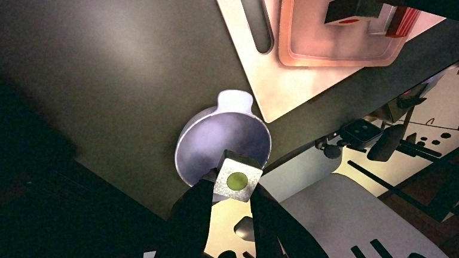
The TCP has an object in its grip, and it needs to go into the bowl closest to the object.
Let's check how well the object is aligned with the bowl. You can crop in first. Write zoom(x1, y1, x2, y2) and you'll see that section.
zoom(90, 40, 250, 200)
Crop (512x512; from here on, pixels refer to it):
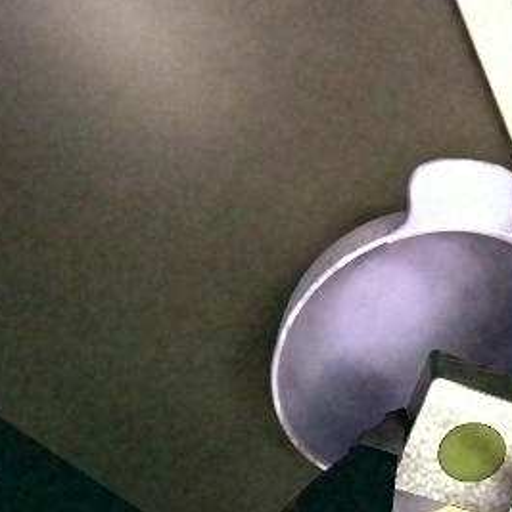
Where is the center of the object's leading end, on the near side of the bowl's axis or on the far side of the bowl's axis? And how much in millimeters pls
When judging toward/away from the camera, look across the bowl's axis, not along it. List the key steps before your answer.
Leading end at (463, 413), bowl at (439, 375)
Gap along the axis ≈ 24.0 mm
Pushed straight in, it lands at (443, 370)
Its miss has a component of 3.0 px to the near side
Scale that way ≈ 2.07 px/mm
Offset = 3.0 / 2.07 = 1.4 mm
Answer: Near side, 1.4 mm
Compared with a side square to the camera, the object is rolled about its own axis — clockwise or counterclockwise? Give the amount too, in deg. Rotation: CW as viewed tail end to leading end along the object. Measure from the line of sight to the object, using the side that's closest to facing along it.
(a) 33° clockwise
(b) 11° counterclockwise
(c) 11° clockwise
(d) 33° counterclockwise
a
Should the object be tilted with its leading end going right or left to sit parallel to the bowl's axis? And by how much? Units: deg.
Left, 7°
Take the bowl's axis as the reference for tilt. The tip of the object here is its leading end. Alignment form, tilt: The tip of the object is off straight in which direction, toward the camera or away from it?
The tip is off straight by 15° away from the camera.
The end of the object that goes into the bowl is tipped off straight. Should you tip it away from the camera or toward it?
toward
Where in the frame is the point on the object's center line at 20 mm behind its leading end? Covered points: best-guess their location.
(470, 450)
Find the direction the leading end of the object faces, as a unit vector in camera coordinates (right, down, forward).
[-0.08, -0.25, 0.97]
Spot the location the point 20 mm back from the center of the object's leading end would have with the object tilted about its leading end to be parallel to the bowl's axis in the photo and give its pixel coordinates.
(484, 460)
